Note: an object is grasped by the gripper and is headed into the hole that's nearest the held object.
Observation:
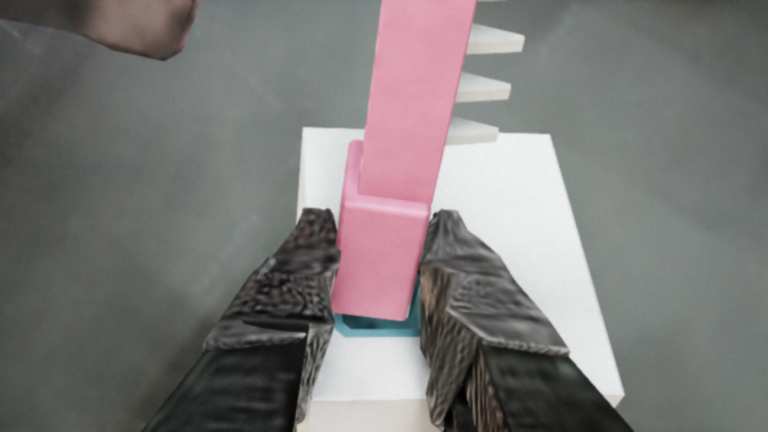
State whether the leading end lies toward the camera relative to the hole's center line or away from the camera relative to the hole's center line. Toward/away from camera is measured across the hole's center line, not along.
Toward
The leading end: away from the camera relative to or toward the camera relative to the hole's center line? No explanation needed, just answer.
Toward
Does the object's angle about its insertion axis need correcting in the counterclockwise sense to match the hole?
Yes.
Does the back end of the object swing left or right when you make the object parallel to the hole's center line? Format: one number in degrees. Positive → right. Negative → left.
1
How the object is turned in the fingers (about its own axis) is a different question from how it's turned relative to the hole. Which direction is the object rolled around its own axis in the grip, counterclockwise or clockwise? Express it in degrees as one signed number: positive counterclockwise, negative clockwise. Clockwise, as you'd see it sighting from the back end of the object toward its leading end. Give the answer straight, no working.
-5
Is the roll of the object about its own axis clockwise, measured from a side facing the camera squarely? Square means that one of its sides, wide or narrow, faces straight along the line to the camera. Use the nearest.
No
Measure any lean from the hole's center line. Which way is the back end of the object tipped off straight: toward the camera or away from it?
The back end is tipped away from the camera.
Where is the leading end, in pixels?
(370, 285)
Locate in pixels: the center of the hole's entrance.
(388, 281)
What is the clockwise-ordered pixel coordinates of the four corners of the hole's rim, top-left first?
(337, 237), (429, 238), (443, 328), (343, 329)
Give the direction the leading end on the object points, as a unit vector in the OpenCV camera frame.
[-0.12, 0.70, 0.71]
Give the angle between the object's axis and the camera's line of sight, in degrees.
40
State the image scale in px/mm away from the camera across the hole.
5.1
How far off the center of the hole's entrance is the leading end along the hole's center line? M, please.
0.003 m
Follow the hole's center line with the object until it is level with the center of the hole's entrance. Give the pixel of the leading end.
(368, 296)
